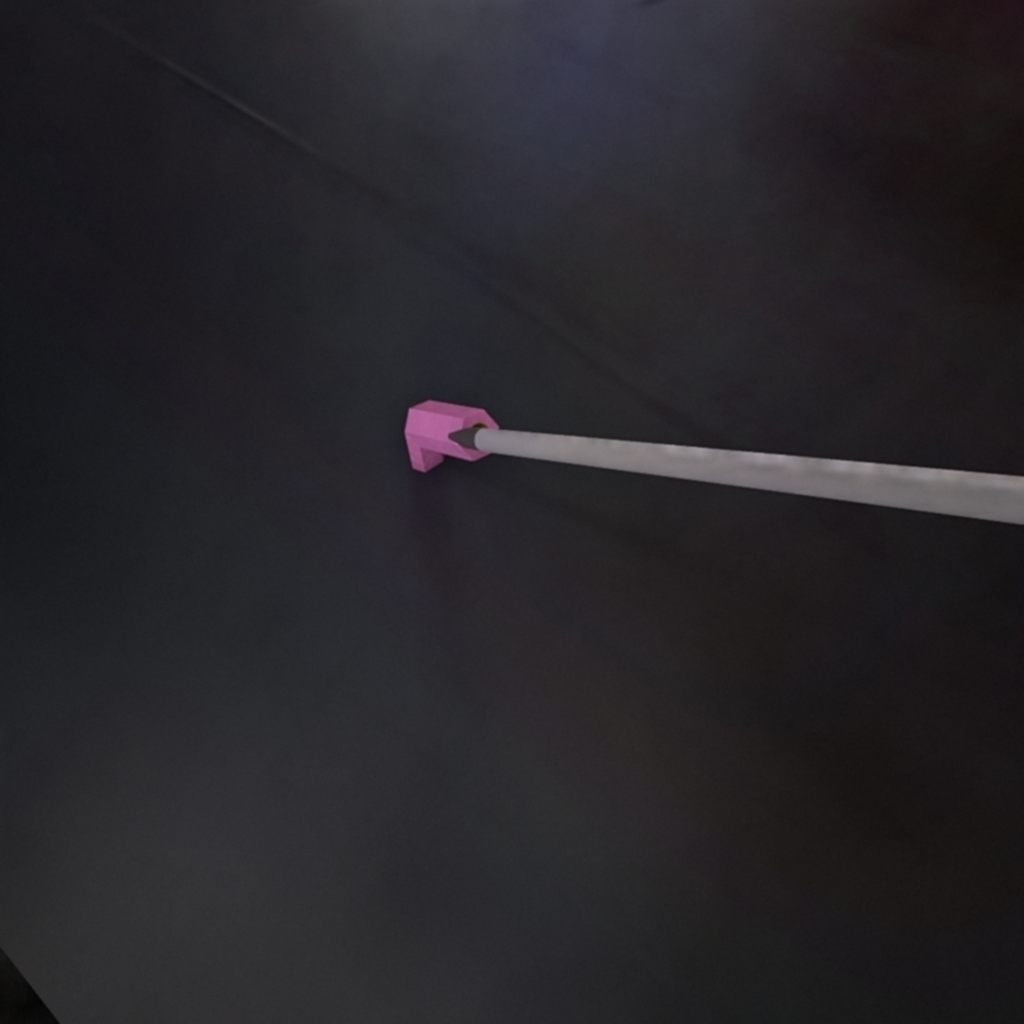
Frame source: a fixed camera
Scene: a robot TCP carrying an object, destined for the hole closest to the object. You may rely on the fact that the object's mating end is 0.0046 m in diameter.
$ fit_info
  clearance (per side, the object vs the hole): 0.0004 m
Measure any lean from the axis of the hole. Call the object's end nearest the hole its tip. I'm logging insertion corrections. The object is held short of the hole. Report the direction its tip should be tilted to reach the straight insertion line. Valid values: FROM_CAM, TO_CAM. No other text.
TO_CAM
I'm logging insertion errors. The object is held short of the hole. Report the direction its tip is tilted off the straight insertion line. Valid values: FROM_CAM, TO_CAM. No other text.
FROM_CAM
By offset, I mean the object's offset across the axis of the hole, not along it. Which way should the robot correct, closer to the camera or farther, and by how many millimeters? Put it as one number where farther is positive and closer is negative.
+9 mm
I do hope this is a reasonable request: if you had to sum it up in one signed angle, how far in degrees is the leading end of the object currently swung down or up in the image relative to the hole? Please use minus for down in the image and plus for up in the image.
-3°
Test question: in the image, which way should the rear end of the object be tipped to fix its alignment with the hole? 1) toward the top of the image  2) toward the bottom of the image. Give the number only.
2
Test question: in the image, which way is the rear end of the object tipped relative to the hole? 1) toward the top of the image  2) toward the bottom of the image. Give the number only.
1
